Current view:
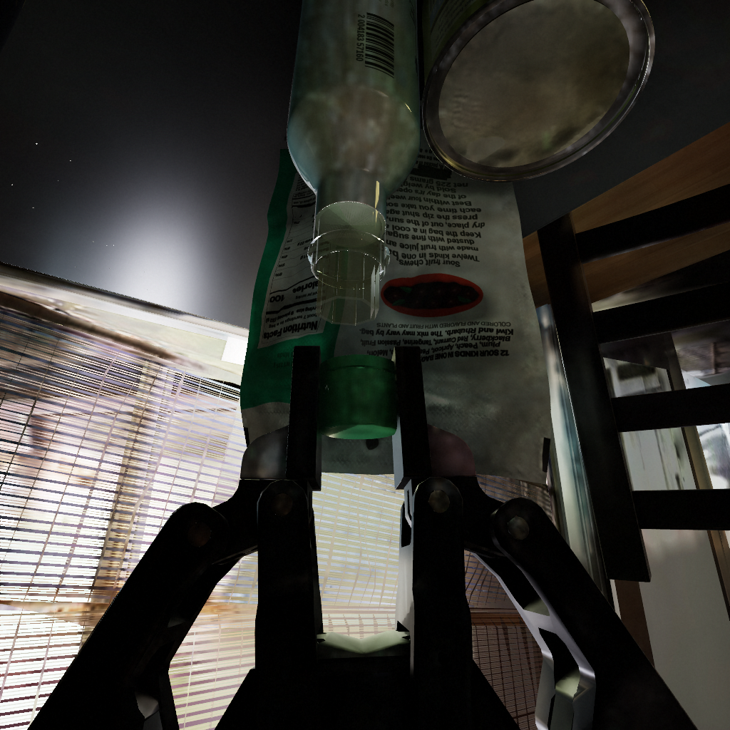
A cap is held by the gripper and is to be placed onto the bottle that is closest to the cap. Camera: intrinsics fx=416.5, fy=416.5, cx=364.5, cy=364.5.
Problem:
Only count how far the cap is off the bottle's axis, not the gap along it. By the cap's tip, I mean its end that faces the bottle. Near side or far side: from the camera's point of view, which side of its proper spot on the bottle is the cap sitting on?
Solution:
Far side
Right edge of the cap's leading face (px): (398,369)
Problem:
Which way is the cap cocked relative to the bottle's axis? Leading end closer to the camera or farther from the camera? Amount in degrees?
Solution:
0 degrees
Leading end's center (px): (358,368)
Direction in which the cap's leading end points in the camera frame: [0.00, -0.94, 0.35]
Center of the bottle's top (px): (346,311)
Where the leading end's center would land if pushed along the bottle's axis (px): (360,319)
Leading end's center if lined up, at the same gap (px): (344,362)
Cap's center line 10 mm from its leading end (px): (358,400)
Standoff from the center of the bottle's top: 17 mm
